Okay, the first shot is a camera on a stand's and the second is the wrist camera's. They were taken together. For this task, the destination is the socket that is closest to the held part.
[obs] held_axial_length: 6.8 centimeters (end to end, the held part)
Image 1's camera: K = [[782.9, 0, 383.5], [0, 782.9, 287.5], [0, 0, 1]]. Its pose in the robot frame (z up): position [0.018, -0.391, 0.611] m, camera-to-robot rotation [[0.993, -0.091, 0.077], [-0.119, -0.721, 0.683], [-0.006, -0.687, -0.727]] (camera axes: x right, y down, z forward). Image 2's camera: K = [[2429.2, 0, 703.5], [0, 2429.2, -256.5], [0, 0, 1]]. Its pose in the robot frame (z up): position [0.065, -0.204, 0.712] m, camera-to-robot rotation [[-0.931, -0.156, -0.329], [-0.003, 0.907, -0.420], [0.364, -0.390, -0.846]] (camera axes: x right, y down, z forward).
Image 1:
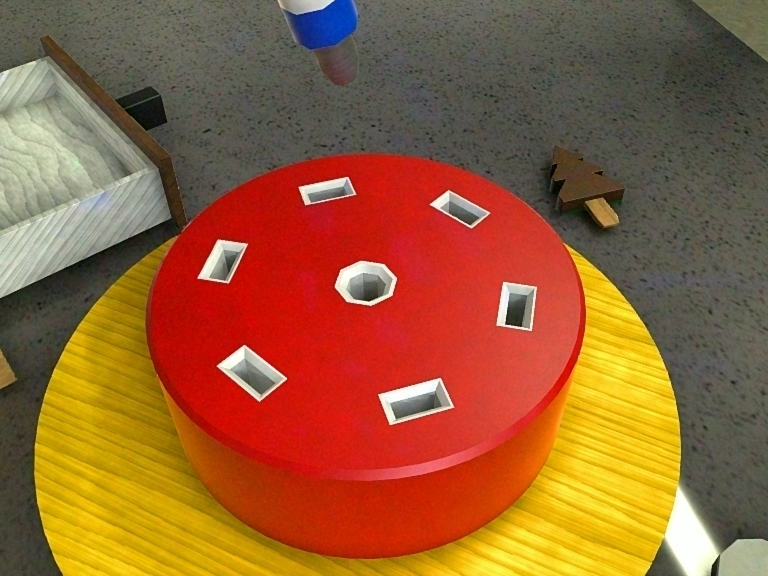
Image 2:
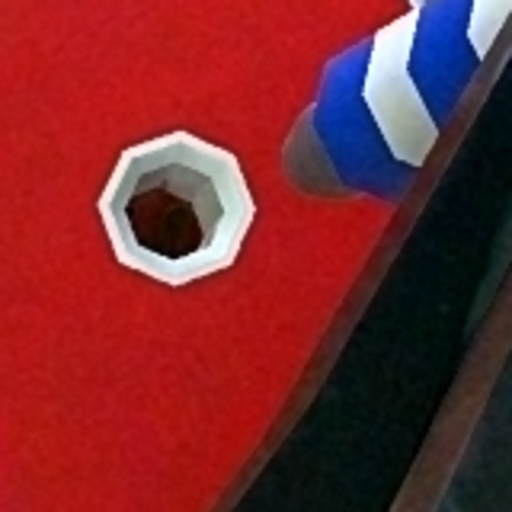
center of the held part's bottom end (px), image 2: x=312, y=162
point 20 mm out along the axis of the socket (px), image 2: x=218, y=156
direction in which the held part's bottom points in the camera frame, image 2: [-0.60, 0.39, 0.70]
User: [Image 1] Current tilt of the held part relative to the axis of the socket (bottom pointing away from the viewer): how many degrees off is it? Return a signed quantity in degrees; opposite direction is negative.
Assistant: 5
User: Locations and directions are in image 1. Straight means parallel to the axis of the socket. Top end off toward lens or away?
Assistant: toward
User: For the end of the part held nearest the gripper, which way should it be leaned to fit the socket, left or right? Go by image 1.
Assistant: right
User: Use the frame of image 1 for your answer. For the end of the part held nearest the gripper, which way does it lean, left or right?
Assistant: left
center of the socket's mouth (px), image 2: x=177, y=207
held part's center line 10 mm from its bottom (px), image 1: x=329, y=34
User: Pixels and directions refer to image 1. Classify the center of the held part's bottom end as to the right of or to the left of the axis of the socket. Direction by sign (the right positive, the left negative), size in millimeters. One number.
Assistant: -2.6
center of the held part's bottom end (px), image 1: x=345, y=76
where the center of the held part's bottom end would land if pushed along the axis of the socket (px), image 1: x=354, y=259
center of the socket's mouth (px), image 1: x=365, y=282
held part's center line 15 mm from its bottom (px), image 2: x=411, y=108
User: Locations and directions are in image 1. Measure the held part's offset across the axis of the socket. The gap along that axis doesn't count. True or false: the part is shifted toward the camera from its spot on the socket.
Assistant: False
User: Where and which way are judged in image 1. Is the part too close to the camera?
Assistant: No.
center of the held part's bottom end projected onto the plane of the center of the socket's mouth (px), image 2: x=191, y=292
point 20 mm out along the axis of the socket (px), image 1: x=363, y=219
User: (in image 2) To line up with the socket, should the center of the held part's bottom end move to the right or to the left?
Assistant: left
